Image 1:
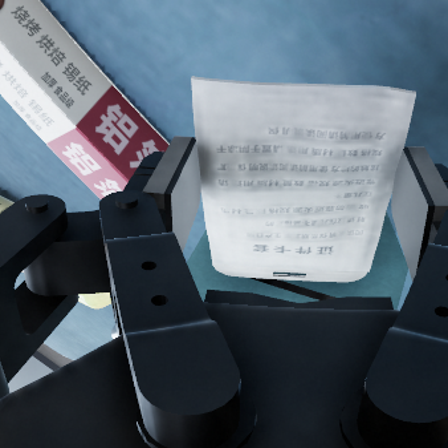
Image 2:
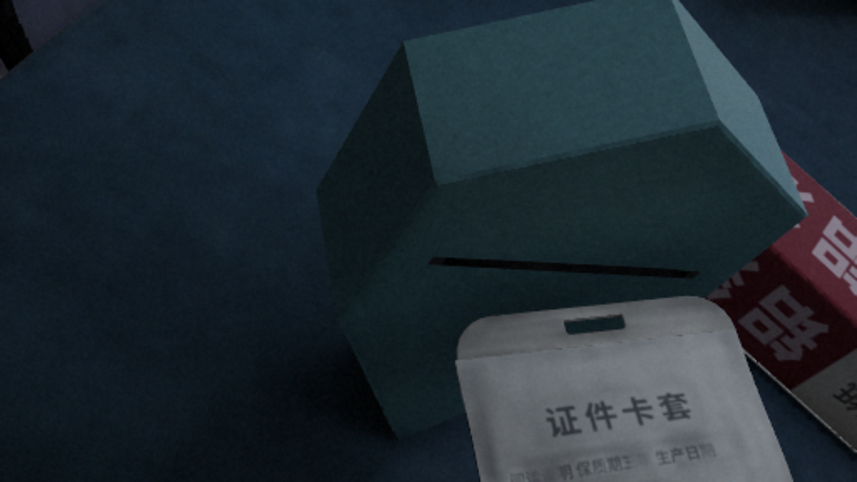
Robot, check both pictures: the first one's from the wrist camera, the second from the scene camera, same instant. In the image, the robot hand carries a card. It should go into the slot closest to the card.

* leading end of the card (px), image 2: (587, 305)
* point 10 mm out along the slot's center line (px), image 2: (585, 311)
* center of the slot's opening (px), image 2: (573, 267)
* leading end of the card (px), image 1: (289, 279)
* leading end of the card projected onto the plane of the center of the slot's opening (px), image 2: (575, 263)
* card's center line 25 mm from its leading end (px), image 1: (292, 244)
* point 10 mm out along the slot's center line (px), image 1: (290, 274)
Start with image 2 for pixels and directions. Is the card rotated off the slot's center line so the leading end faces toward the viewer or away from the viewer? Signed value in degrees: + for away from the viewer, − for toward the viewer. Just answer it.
1
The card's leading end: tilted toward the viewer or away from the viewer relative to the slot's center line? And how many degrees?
away, 1°
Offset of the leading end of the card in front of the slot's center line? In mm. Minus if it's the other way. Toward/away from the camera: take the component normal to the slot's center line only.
2
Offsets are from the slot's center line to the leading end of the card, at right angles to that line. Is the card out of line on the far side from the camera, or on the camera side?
On the camera side, 2 mm.
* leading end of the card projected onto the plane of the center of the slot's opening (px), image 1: (289, 291)
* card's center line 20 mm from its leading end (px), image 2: (614, 399)
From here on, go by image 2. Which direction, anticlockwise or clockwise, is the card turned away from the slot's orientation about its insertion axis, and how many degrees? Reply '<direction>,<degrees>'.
anticlockwise,18
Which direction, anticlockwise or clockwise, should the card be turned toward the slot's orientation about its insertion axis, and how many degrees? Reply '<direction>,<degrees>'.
clockwise,18
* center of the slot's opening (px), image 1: (289, 287)
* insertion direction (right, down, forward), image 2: [-0.18, -0.85, 0.49]
